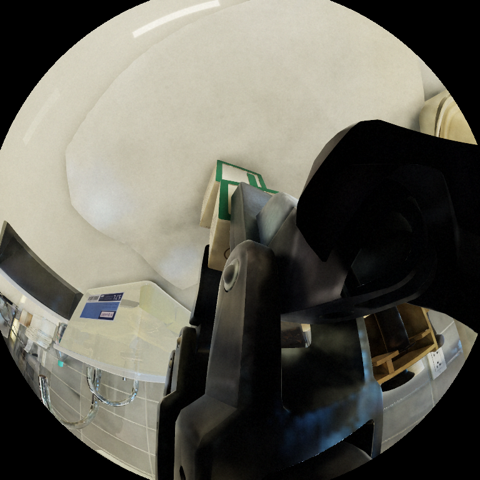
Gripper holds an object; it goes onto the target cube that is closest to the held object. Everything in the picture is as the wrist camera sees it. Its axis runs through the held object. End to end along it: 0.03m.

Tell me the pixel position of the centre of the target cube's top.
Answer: (233, 212)
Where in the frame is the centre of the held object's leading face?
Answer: (243, 210)
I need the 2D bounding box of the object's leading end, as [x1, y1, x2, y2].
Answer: [210, 178, 281, 236]
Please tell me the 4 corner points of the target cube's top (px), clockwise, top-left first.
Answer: (215, 180), (271, 198), (247, 238), (199, 226)
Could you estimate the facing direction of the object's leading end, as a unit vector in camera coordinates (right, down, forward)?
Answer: [-0.06, -0.70, 0.72]
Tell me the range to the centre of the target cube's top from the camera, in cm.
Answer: 9.3 cm
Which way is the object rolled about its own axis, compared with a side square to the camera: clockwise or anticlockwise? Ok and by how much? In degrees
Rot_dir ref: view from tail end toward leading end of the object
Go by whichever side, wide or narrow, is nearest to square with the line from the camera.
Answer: clockwise, 22 degrees
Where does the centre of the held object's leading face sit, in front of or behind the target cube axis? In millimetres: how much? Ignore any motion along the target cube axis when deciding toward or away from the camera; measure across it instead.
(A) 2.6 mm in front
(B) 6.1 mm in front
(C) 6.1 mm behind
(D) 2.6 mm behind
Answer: A
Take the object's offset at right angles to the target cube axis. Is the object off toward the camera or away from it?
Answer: toward
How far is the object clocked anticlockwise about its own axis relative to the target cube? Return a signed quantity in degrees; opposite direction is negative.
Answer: 8
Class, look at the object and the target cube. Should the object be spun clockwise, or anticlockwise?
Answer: clockwise
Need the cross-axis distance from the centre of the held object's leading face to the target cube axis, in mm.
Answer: 6.0 mm
